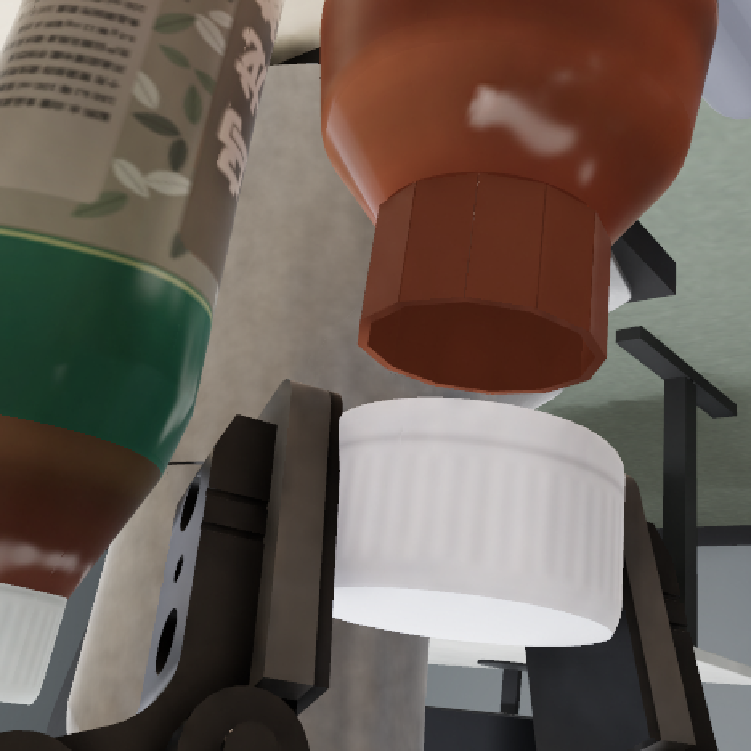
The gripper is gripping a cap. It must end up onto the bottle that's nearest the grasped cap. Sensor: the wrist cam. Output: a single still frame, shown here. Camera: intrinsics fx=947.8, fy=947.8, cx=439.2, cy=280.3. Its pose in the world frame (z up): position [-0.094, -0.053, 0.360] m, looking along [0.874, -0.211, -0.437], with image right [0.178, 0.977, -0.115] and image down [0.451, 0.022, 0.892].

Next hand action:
Shift the cap 2 mm closer to the camera. Then slide it straight on.

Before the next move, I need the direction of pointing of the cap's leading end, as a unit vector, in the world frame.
[0.03, -0.01, -1.00]

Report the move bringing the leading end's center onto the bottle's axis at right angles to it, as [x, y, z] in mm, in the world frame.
[-1.7, 0.0, 0.0]

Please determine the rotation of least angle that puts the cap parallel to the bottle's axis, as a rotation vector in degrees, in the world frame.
[1, 1, 0]

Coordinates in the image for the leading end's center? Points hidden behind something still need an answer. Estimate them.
(471, 450)

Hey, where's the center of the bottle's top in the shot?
(479, 351)

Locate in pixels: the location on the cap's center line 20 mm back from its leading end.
(455, 612)

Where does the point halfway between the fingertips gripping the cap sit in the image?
(438, 498)

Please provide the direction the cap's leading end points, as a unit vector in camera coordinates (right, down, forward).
[0.11, -0.88, 0.46]

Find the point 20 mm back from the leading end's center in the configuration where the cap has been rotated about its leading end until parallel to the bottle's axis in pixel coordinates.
(454, 613)

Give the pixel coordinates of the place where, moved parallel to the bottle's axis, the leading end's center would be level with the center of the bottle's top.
(480, 356)

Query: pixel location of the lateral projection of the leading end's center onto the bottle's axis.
(469, 446)

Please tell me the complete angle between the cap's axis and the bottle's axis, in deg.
2°
